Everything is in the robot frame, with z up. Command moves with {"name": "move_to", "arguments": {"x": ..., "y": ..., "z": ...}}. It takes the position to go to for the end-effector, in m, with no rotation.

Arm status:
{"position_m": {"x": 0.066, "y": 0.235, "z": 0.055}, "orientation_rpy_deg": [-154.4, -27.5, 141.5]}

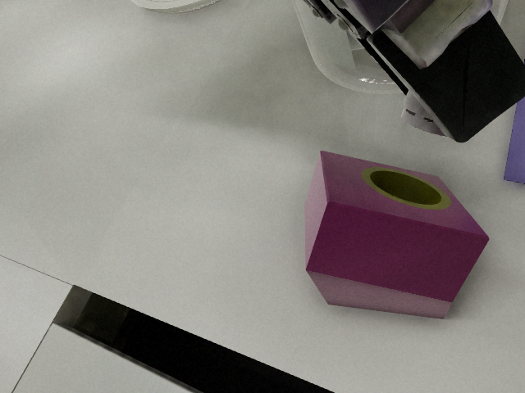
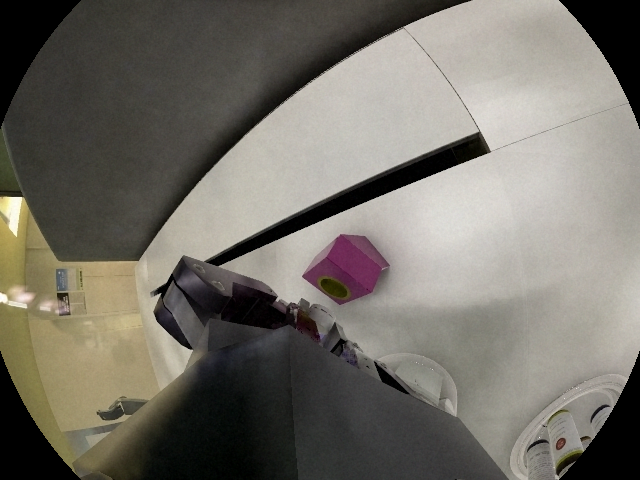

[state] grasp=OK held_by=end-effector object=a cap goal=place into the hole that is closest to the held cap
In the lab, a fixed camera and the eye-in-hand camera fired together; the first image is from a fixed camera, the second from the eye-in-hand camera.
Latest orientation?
[-154.4, -27.5, 141.5]
